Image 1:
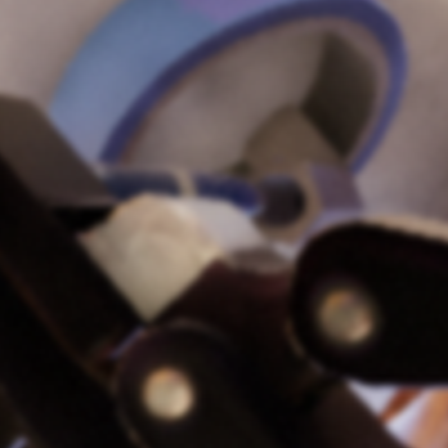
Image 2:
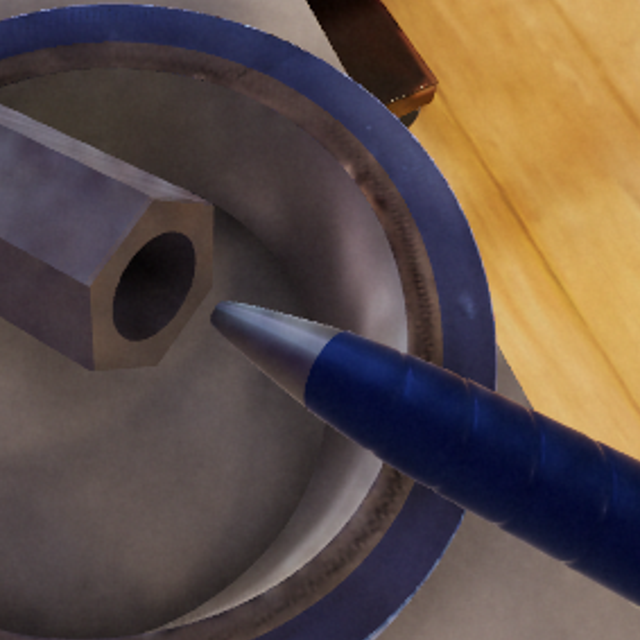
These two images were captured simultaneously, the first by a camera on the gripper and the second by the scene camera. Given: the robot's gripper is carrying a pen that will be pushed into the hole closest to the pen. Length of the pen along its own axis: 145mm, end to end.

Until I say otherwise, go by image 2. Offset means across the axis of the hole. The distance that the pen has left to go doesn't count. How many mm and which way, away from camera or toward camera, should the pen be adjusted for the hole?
1.6 mm toward the camera.

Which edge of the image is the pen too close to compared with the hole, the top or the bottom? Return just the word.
top
